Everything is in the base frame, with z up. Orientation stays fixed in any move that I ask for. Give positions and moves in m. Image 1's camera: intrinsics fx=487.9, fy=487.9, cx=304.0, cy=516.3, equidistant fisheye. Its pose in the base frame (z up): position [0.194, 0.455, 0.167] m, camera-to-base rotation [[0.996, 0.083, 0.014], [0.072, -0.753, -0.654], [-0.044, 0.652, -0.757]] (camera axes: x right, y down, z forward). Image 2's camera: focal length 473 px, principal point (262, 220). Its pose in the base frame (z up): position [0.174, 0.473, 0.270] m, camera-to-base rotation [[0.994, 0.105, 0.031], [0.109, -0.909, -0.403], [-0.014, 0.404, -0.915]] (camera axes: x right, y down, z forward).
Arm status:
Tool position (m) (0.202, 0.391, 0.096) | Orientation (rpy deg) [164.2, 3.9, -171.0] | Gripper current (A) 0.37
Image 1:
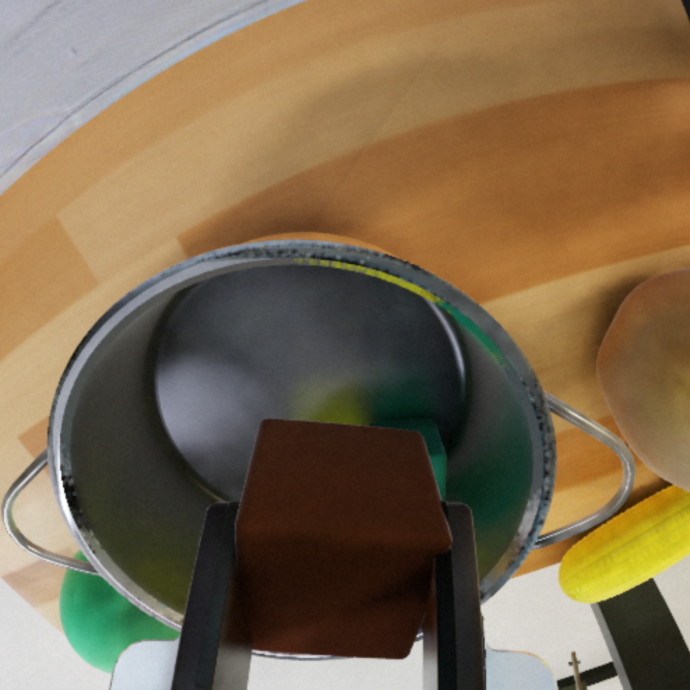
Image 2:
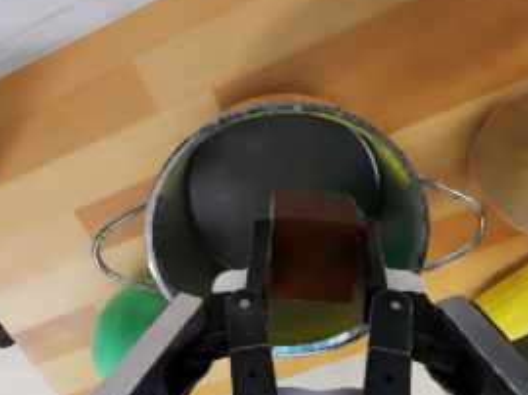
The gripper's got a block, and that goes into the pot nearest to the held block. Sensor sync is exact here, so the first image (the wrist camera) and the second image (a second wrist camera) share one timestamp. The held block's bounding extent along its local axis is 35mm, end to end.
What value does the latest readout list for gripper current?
0.37 A
